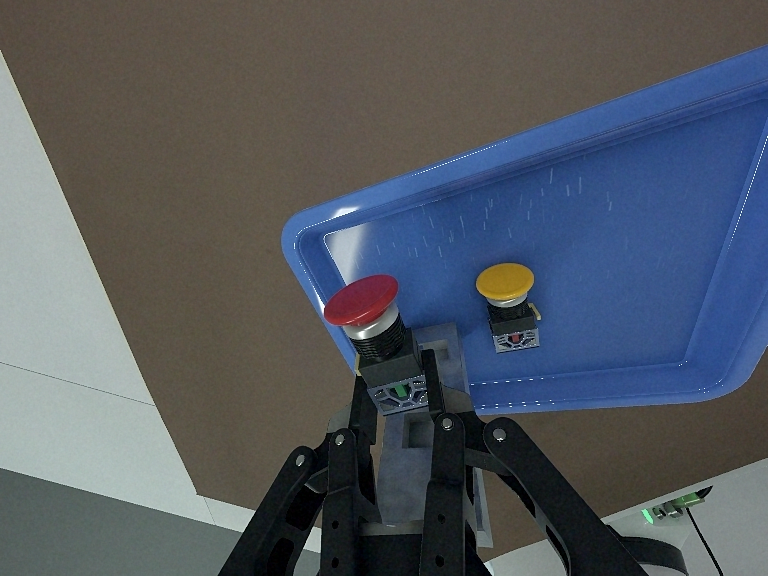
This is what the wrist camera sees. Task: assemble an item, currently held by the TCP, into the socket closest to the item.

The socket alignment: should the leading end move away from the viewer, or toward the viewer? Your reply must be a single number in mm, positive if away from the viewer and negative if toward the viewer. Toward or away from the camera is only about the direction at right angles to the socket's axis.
-2.8
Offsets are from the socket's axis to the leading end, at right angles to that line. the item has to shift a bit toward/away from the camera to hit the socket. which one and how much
toward, 2.8 mm
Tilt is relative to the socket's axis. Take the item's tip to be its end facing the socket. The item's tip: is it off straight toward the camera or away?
Toward, by 3°.
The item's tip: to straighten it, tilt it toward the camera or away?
Away, by 3°.
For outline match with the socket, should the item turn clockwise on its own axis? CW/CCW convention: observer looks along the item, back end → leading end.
yes
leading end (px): [410, 395]
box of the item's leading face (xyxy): [383, 375, 440, 417]
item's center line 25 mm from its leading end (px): [395, 367]
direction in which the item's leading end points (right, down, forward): [0.37, 0.83, 0.42]
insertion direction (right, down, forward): [0.38, 0.80, 0.46]
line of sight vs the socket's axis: 33 degrees
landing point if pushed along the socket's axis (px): [426, 425]
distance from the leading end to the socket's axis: 2.8 mm
